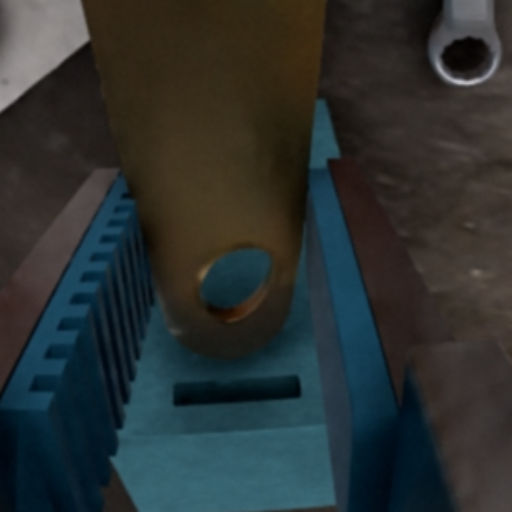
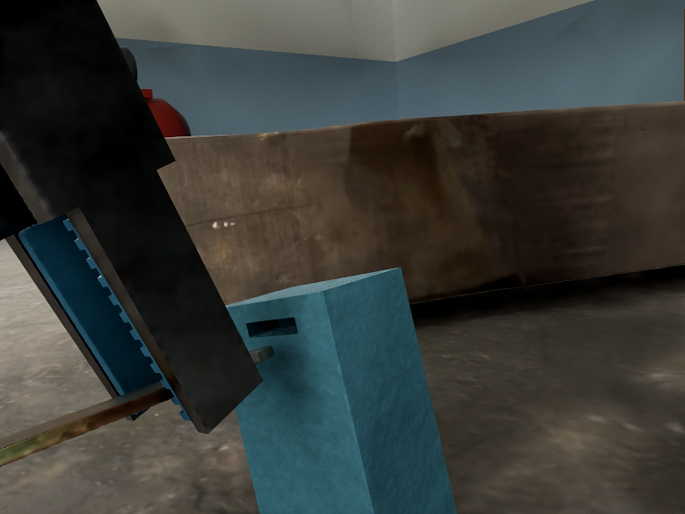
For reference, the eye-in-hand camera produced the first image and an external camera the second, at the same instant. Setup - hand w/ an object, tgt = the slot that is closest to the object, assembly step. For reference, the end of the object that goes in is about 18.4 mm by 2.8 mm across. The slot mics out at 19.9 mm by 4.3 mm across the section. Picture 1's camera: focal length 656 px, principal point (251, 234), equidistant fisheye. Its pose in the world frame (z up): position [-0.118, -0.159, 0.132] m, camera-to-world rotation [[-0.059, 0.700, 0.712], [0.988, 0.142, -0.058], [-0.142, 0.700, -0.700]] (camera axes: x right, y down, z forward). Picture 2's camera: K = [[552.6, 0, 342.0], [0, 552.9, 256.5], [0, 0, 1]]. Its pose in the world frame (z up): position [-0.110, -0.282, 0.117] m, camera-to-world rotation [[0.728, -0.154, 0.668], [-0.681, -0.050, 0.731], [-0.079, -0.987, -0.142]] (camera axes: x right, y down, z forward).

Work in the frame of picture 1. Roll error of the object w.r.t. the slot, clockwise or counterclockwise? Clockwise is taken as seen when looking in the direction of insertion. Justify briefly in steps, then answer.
Across its leading end, its midline runs from (208, 357) to (255, 350)
Matched to the slot, that would run from (207, 355) to (255, 352)
So it's rolled about 6° counterclockwise
=> counterclockwise
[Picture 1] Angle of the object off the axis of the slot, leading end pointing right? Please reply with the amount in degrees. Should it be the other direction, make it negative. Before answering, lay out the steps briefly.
Leading end at (231, 354)
50 mm back along its center line: (204, 73)
If it were straight, that would be at (196, 74)
The difference has a component of 7.5 px right
At about 9.56 px/mm, that's 7.5 / 9.56 = 0.8 mm
Its back end leans asin(0.8 / 50) = 1° that way, so its leading end points left
=> -1
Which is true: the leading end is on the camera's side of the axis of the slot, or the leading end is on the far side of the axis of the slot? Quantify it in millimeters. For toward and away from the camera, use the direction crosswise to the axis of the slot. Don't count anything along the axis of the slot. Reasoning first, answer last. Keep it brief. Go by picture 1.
Picture 1: leading end at (231, 354), slot at (236, 390)
Picture 2: leading end at (269, 350), slot at (270, 328)
Let g be the gap along the axis, d the offset away from picture 1's camera, and s the offset to the right in picture 1
s ≈ 0.0 mm
In picture 1 it looks 5.9 mm out along the axis: 0.53 g + 0.85 d = 5.9
In picture 2 it looks 2.2 mm out along the axis: 0.78 g + 0.04 d + 0.63 s = 2.2
Solving: g = 2.5 mm, d = 5.4 mm
=> 5.4 mm to the far side
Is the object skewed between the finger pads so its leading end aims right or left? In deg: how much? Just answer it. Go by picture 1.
1° left
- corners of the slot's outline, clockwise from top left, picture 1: (173, 383), (299, 374), (301, 397), (173, 406)
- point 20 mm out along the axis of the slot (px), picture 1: (226, 311)
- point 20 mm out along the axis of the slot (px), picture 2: (208, 349)
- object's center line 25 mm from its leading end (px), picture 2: (185, 381)
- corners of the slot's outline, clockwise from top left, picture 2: (245, 323), (294, 316), (298, 333), (249, 338)
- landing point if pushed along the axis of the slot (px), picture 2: (276, 347)
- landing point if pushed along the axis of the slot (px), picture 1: (232, 363)
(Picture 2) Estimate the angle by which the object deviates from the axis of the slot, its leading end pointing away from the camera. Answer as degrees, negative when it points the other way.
-1
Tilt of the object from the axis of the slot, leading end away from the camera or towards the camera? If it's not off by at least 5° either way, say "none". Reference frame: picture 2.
none
